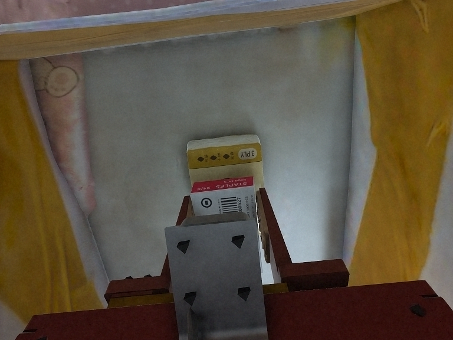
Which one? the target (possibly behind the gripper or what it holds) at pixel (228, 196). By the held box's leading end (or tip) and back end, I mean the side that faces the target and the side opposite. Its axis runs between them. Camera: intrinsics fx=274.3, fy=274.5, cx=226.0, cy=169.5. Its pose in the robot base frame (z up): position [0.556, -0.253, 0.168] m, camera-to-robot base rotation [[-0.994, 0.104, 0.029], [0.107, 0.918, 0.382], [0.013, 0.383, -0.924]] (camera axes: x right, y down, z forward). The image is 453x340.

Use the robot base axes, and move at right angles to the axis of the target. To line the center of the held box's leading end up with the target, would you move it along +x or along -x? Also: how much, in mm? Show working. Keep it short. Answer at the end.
Move right ≈ 0.1 mm, along [-1.00, 0.07, 0.00]
Move to the far side ≈ -10.6 mm, along [0.07, 1.00, 0.00]
x: 0.1 × -1.0 + -10.6 × 0.07 = -0.8 mm
So: 0.8 mm -x

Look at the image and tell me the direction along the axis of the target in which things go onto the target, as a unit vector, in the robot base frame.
[0.00, 0.00, -1.00]

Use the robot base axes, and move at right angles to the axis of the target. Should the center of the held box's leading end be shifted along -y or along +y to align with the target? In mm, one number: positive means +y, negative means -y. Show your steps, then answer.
Move right ≈ 0.1 mm, along [-1.00, 0.07, 0.00]
Move to the far side ≈ -10.6 mm, along [0.07, 1.00, 0.00]
y: 0.1 × 0.07 + -10.6 × 1.0 = -10.6 mm
So: -10.6

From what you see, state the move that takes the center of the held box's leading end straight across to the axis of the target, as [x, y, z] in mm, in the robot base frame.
[-0.8, -10.6, 0.0]

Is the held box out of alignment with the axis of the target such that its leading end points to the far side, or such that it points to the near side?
Near side

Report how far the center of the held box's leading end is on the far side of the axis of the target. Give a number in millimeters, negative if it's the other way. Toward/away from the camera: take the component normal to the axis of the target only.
10.6

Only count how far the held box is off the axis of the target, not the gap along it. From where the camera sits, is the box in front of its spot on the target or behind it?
behind
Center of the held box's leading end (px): (229, 222)
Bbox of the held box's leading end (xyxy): [193, 175, 260, 263]
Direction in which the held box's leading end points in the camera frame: [-0.01, -0.44, 0.90]
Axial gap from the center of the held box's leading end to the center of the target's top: 18.8 mm
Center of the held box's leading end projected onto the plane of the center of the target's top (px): (228, 208)
